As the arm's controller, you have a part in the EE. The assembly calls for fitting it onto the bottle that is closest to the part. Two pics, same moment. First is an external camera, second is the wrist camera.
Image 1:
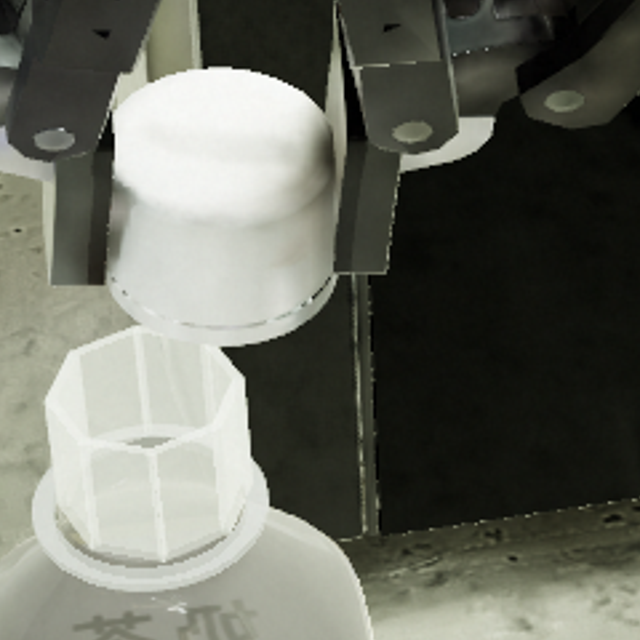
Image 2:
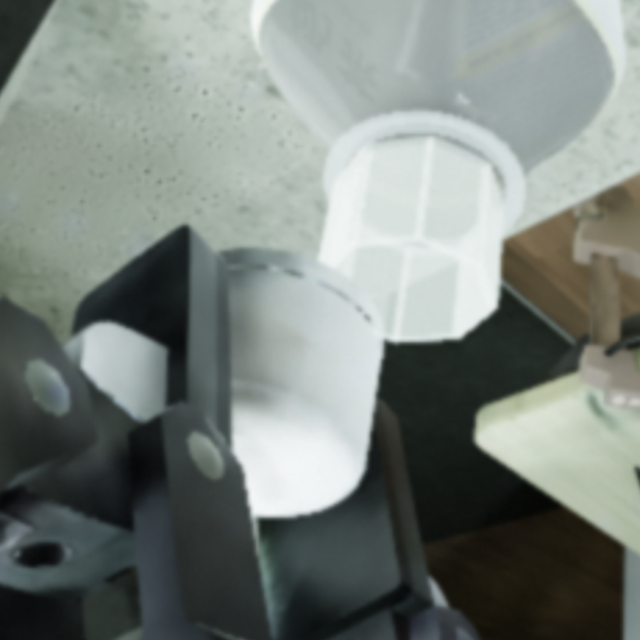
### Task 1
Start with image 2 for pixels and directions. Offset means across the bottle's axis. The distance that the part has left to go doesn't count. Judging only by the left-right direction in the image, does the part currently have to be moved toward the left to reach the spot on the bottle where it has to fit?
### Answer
No

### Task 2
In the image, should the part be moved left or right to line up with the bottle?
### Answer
Right

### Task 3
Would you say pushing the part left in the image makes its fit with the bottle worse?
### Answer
Yes

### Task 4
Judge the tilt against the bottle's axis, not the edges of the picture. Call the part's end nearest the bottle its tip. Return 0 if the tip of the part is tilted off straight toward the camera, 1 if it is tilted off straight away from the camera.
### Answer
1

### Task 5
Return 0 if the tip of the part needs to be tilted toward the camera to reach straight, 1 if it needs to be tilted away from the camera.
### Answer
0

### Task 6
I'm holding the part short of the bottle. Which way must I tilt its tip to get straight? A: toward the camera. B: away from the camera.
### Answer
A
